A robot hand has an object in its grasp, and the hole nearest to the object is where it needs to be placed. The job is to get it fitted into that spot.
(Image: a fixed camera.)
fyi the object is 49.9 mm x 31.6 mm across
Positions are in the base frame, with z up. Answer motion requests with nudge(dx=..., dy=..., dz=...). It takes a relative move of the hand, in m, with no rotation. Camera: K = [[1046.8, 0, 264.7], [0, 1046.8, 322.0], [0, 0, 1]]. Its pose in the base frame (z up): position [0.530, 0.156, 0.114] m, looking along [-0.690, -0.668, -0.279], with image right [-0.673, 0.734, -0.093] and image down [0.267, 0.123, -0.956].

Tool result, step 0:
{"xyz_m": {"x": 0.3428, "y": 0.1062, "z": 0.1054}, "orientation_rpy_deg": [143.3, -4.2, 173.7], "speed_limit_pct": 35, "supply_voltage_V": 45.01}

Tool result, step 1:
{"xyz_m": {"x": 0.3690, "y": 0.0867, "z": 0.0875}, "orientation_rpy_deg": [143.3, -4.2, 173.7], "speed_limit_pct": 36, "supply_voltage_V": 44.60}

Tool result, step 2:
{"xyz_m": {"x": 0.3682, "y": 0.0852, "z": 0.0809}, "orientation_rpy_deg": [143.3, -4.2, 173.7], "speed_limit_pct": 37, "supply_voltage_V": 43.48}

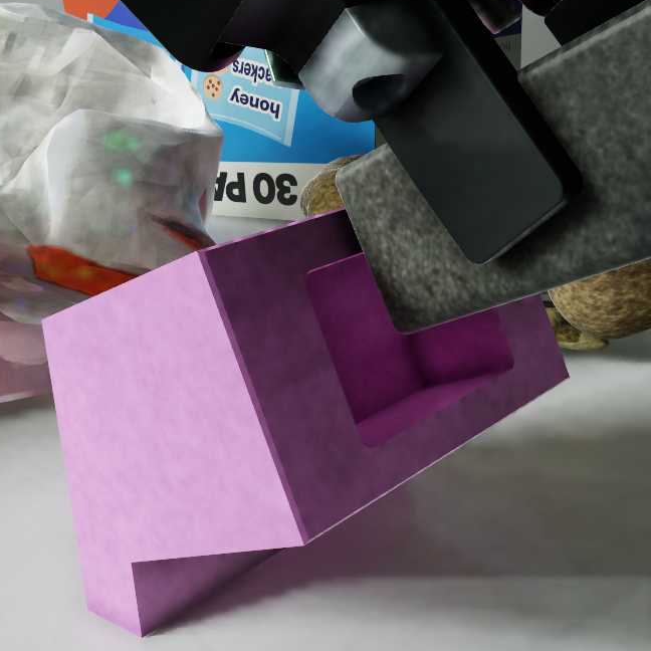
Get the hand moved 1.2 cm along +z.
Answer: nudge(dx=0.0000, dy=0.0000, dz=0.0120)
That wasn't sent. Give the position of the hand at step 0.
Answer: {"x": 0.3428, "y": 0.1062, "z": 0.1054}
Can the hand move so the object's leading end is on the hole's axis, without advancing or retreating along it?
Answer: nudge(dx=0.0125, dy=0.0056, dz=-0.0148)
